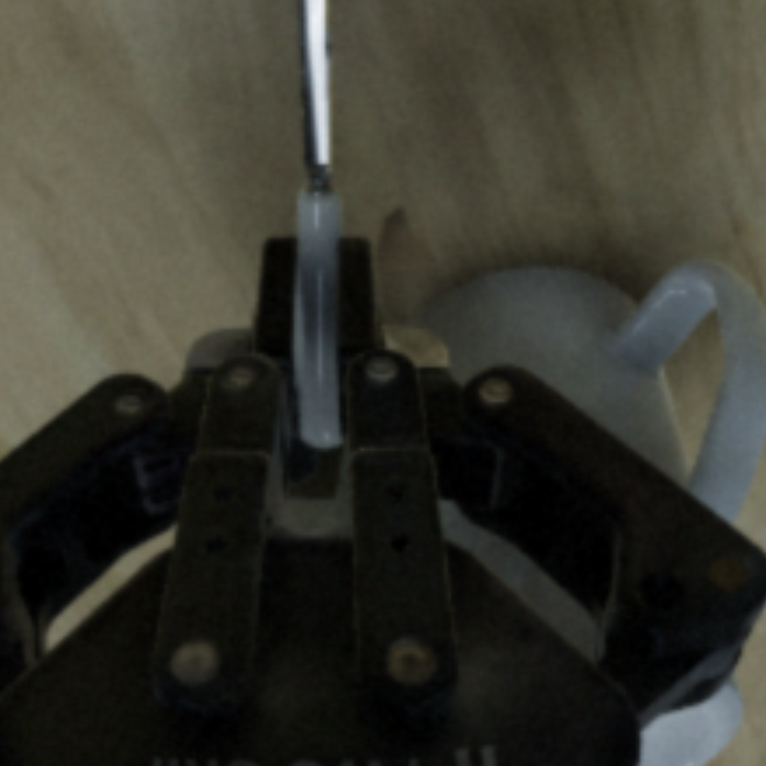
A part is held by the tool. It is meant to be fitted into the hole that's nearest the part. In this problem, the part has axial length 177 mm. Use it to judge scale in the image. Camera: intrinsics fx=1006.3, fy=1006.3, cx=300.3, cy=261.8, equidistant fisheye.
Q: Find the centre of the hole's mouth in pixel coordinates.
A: (285, 462)
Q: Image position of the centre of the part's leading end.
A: (323, 443)
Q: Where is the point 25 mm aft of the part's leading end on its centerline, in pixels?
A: (322, 349)
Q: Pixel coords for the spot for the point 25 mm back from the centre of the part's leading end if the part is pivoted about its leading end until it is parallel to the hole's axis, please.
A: (312, 358)
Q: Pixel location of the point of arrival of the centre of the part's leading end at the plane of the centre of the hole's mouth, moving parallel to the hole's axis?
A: (325, 452)
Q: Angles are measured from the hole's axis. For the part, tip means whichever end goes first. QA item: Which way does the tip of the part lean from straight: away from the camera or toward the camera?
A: The tip leans 6° toward the camera.
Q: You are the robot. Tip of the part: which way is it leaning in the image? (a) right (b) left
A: b
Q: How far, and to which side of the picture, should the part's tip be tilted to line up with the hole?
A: 6° to the right
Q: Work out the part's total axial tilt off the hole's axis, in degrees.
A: 9°
